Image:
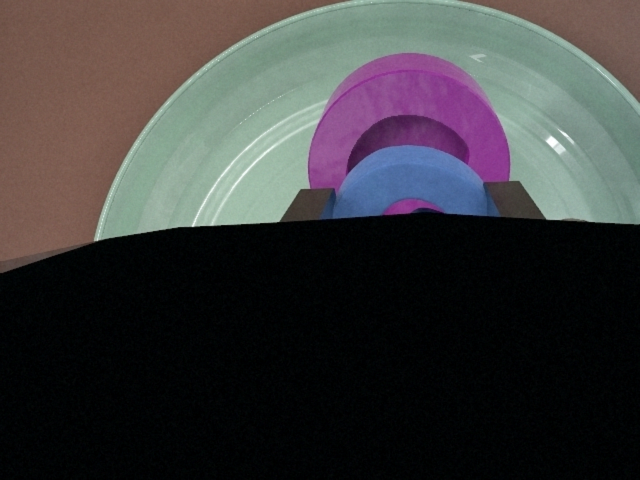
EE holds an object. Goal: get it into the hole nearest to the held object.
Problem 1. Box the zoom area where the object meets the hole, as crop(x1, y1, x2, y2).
crop(220, 0, 560, 340)
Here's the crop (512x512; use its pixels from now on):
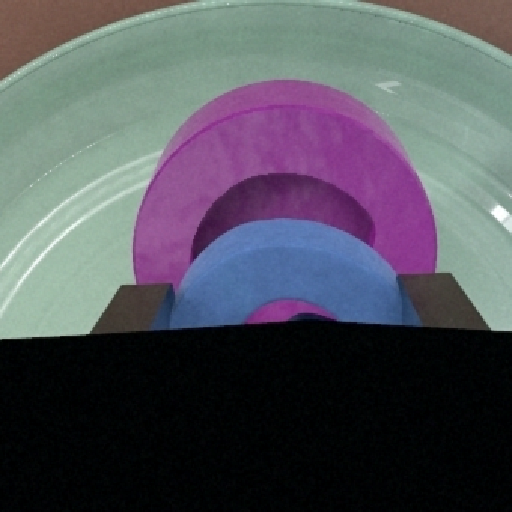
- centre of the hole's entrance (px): (282, 258)
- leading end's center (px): (284, 322)
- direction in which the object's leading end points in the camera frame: [0.10, -0.39, 0.92]
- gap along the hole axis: 47.0 mm
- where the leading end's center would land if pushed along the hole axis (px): (282, 226)
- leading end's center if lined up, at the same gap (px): (285, 362)
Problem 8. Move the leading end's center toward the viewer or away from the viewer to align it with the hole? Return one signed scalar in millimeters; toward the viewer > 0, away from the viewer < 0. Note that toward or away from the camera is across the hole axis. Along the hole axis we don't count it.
-6.0
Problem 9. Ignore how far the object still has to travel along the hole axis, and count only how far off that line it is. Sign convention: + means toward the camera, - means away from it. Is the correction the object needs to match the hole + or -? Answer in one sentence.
The correction is -.
